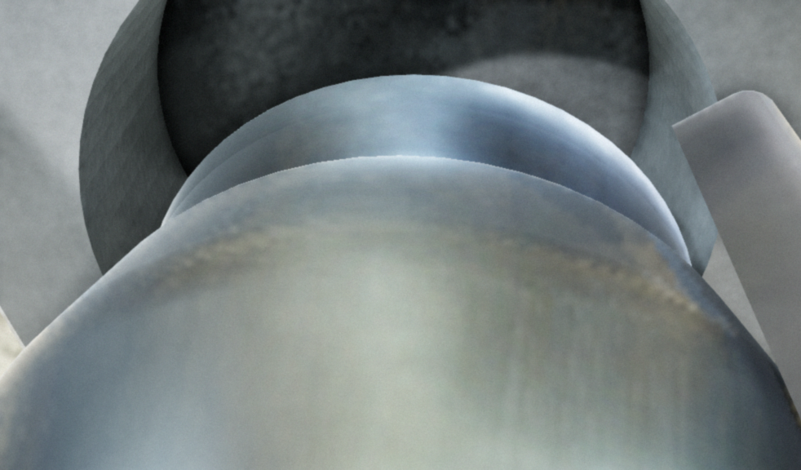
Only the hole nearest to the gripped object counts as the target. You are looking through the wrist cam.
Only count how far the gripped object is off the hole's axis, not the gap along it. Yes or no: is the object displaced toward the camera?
No
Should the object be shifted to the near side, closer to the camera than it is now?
Yes
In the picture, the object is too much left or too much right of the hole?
Too much right
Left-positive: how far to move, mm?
1 mm
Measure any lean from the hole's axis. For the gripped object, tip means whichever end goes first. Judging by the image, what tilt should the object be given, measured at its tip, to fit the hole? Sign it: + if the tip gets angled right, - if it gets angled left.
-3°
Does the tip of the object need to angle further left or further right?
Further left
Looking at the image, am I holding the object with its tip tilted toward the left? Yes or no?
No
